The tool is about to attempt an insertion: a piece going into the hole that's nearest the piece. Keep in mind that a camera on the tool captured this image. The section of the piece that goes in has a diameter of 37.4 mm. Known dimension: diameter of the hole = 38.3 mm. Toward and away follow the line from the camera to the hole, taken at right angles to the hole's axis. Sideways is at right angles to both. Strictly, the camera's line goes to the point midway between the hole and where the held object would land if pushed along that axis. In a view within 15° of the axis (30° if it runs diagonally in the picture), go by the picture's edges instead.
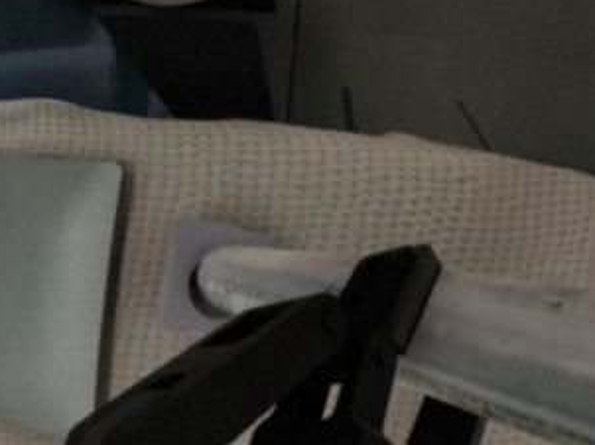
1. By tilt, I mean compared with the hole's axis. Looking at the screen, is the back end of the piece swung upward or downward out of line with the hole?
downward
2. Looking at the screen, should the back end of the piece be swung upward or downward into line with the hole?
upward
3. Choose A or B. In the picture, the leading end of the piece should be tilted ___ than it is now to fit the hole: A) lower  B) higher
A
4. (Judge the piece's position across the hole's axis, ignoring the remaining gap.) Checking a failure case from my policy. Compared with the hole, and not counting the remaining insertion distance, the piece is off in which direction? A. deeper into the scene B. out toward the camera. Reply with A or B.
A
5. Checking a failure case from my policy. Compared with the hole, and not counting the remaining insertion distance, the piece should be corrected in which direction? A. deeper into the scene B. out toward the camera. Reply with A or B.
B
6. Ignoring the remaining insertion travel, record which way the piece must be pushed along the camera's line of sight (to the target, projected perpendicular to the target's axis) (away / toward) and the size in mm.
Toward, 4.4 mm
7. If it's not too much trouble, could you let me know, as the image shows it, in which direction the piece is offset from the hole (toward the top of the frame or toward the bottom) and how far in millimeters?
Toward the top of the frame, 4.9 mm
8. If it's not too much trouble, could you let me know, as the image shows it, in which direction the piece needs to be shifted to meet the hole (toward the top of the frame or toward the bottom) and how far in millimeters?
Toward the bottom of the frame, 4.9 mm
